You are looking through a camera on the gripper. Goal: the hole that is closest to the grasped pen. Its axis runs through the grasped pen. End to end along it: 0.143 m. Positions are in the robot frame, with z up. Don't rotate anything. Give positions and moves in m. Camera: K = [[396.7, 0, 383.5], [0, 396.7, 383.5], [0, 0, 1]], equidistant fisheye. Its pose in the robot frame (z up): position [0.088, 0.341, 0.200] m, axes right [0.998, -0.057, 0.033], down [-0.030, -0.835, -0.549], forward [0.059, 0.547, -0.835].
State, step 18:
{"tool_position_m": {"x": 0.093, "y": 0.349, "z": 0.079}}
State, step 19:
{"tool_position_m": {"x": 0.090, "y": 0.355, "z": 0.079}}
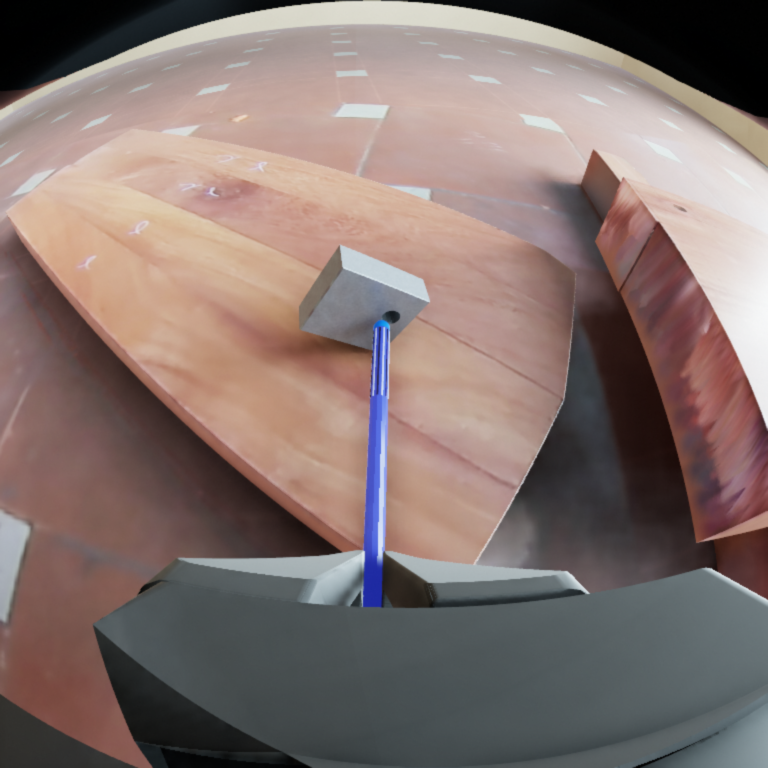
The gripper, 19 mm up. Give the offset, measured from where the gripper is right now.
{"x": 0.000, "y": 0.000, "z": 0.019}
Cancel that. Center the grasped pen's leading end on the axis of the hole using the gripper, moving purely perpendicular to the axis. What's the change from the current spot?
{"x": 0.004, "y": 0.000, "z": 0.000}
